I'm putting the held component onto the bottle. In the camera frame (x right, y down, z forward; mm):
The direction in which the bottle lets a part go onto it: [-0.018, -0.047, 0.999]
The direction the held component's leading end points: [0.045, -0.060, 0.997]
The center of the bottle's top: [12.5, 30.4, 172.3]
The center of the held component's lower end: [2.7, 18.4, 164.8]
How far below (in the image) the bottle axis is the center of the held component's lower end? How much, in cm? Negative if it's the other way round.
-1.23

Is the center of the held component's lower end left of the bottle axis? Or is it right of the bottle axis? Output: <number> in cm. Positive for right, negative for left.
-0.99

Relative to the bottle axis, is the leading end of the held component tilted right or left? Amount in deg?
4 degrees right

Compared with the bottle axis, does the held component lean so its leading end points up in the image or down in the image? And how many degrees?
1 degree up
